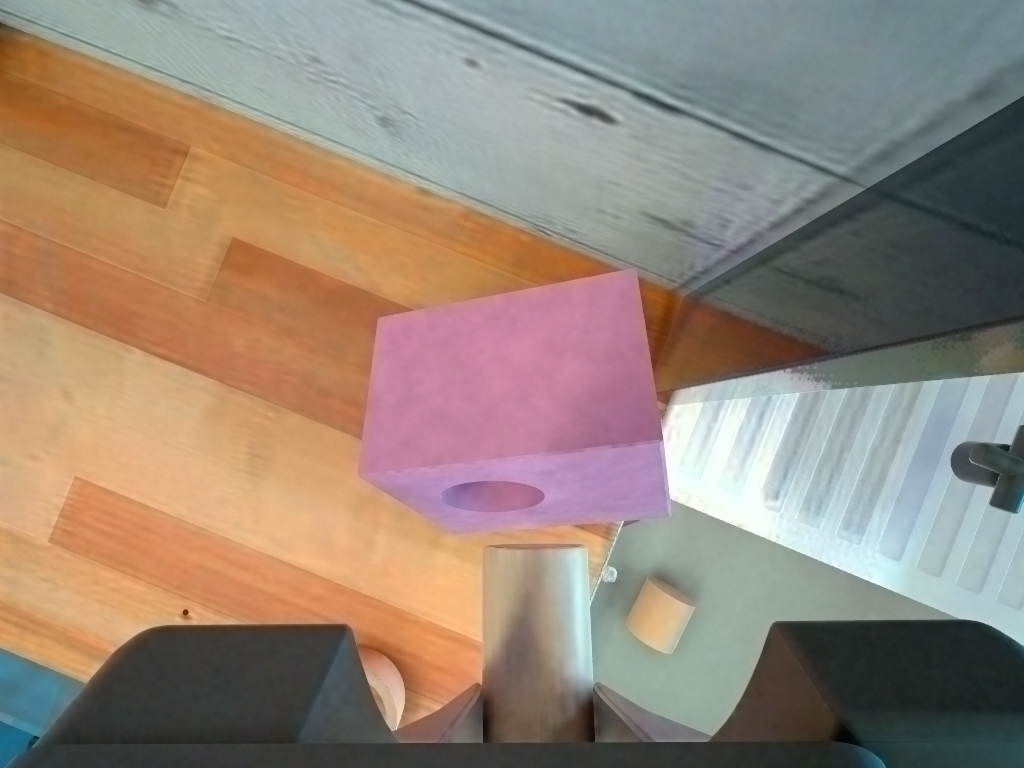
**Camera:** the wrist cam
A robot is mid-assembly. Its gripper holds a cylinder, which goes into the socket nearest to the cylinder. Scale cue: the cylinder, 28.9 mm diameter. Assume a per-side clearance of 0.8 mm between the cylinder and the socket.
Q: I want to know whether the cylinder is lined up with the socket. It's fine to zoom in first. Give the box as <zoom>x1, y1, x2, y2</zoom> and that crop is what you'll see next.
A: <zoom>360, 338, 790, 768</zoom>
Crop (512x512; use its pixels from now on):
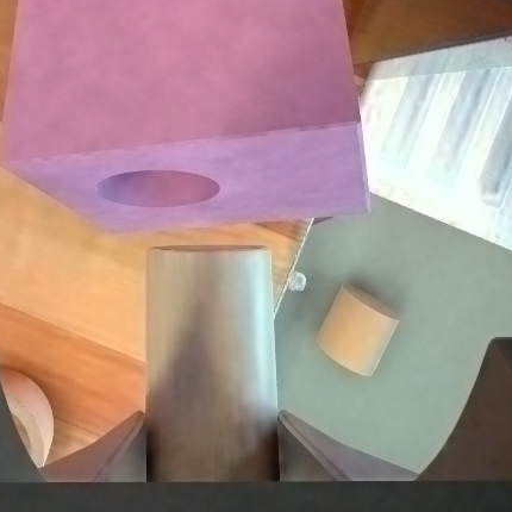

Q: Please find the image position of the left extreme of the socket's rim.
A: [95, 191]

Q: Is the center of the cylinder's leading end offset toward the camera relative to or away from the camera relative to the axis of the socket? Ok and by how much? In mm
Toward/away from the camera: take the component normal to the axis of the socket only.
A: toward, 1.0 mm

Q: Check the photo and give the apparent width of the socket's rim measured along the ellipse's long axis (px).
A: 124 px

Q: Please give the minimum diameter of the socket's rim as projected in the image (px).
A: 37 px

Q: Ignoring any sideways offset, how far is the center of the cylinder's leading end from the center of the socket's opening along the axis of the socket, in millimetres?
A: 13.9 mm

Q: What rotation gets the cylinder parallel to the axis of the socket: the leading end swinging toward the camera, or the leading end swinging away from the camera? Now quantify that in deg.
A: away, 14 deg

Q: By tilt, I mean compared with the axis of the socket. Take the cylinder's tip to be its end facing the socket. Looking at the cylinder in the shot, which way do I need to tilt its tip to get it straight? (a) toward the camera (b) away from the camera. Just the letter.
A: b

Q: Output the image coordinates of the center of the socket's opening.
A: [157, 190]

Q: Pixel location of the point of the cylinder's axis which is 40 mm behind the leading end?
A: [211, 439]

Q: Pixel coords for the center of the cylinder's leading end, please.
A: [207, 246]

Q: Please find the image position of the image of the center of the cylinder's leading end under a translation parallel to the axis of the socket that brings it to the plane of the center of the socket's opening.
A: [206, 188]

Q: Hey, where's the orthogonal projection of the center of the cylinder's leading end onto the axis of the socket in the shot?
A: [157, 248]

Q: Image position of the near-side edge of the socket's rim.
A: [155, 170]
